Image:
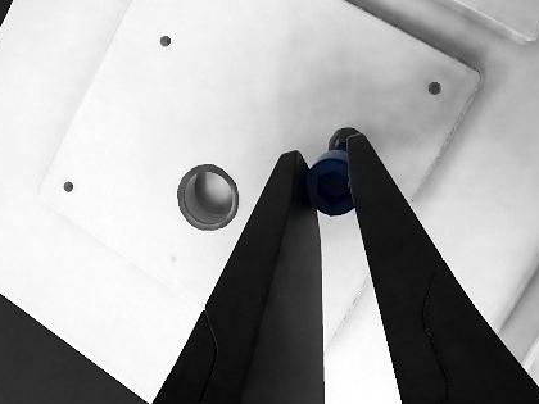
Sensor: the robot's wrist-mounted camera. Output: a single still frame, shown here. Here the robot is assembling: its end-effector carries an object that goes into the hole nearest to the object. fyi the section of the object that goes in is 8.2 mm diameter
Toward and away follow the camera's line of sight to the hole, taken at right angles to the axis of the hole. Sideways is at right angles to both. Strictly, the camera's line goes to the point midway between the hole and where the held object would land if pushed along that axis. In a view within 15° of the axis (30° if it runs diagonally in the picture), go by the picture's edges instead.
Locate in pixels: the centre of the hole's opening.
(348, 148)

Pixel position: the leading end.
(347, 155)

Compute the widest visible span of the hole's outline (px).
29

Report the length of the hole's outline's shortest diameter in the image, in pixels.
28

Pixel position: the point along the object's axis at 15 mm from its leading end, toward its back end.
(340, 170)

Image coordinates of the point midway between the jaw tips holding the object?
(325, 157)

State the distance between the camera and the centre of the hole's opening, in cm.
12.5 cm

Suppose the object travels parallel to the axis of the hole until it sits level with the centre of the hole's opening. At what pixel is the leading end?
(349, 149)

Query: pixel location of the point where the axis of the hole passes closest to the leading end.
(346, 154)

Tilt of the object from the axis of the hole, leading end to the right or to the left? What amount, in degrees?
1° right

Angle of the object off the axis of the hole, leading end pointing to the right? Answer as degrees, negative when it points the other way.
1

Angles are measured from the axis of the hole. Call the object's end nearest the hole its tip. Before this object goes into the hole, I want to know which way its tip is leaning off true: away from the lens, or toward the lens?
Away from the lens

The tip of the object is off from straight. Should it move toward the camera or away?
toward

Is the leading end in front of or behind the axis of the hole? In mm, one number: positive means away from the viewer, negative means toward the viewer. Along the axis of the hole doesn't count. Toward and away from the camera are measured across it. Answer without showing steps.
0.1

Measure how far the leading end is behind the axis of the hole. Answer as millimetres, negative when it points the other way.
0.1
